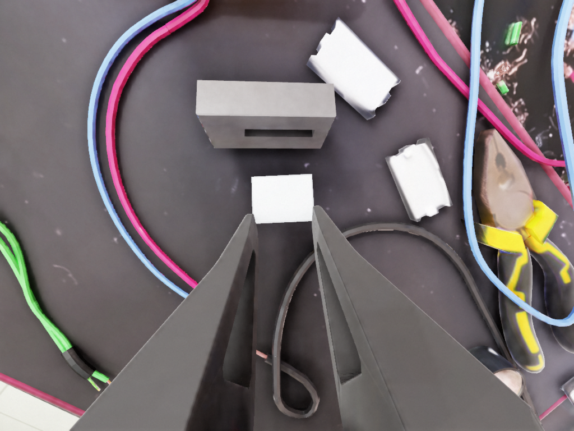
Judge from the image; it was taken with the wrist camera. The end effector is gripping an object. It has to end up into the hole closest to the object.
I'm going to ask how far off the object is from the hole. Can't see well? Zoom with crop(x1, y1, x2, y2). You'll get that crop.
crop(210, 90, 370, 250)
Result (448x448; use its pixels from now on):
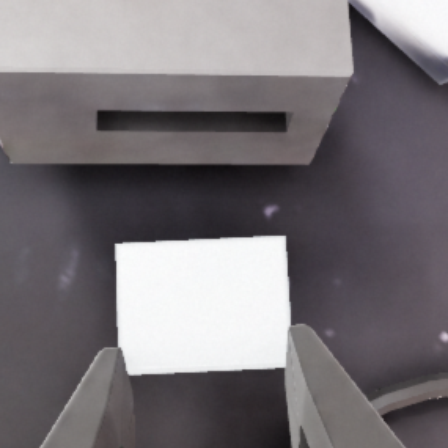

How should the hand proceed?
Swing the object's tail end 2° toward the viewer, pivoting on its leading end. Turn it 5° clockwise, as seen from its tail end. Move the object 7 mm toward the viewer. Then push it straight in.

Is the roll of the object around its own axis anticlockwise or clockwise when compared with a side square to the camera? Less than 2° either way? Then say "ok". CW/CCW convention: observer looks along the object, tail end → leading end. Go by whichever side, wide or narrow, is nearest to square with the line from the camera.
ok

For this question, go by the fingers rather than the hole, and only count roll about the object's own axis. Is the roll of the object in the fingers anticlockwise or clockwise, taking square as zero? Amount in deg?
0°

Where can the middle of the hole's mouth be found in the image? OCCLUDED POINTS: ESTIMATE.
[193, 121]

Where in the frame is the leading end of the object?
[200, 242]

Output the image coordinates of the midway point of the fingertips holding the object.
[205, 362]

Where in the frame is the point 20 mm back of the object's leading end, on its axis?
[205, 363]

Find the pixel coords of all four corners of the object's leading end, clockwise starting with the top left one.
[115, 243], [285, 235], [283, 240], [118, 248]

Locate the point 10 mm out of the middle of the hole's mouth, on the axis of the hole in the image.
[195, 180]

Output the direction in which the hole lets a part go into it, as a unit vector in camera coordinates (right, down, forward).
[-0.04, -0.98, 0.18]

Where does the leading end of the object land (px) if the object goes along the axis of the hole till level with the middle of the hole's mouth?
[197, 143]

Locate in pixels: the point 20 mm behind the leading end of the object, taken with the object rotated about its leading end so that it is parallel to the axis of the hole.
[204, 362]

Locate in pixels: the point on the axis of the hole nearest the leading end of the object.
[196, 226]
